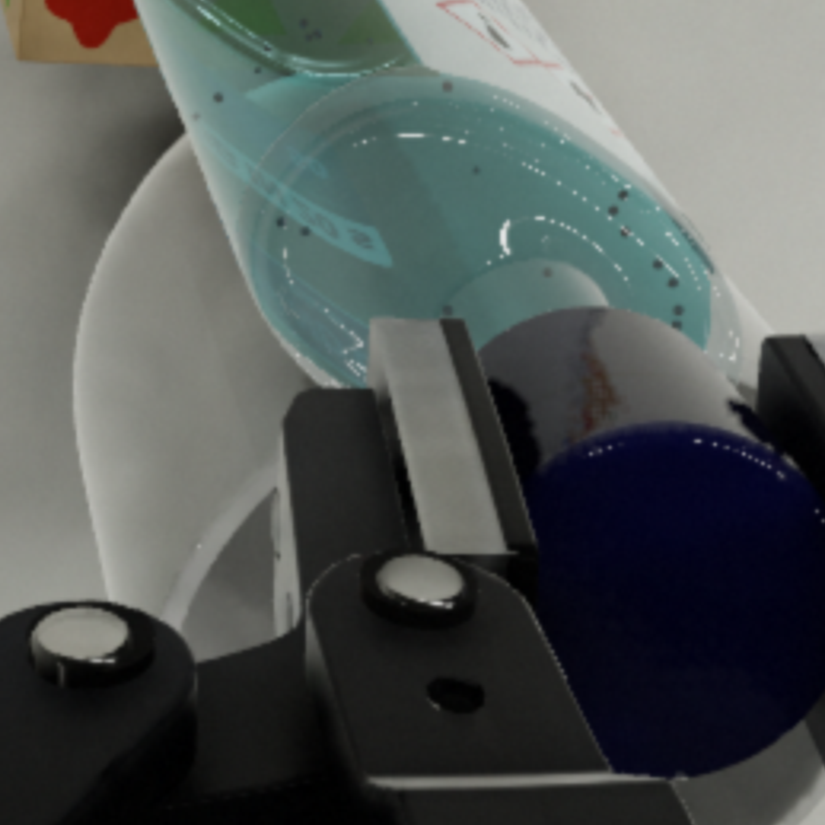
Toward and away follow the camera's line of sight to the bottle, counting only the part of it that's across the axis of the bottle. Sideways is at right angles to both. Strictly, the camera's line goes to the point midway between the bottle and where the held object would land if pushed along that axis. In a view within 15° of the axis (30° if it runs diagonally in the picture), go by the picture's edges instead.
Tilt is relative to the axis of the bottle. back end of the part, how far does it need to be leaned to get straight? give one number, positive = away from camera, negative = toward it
+18°
